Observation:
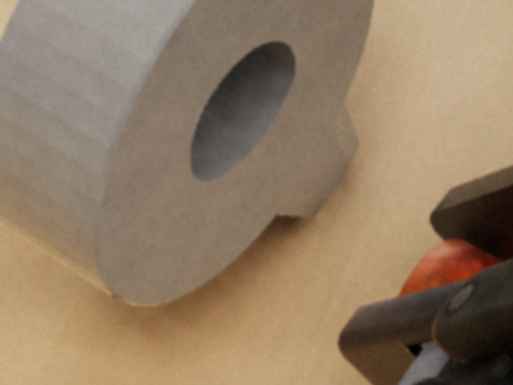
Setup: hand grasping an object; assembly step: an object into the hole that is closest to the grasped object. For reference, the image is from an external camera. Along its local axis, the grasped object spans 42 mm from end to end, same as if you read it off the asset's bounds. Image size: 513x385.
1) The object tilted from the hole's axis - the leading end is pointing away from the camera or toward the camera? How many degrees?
Away, 5 degrees

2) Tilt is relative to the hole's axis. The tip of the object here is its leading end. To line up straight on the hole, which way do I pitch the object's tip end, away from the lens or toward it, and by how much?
Toward the lens, 5°

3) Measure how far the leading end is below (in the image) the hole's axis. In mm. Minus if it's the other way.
10

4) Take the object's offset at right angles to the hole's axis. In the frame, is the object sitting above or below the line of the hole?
Below

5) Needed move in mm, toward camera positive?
10 mm

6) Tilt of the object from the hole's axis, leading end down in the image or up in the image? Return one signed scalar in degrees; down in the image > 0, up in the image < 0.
3

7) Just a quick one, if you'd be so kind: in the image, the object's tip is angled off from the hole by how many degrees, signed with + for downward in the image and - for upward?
+3°

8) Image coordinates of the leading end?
[427, 295]

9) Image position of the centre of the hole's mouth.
[244, 109]

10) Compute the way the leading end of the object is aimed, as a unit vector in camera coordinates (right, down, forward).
[-0.73, -0.37, 0.57]

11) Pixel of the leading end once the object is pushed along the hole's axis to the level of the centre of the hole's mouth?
[236, 182]
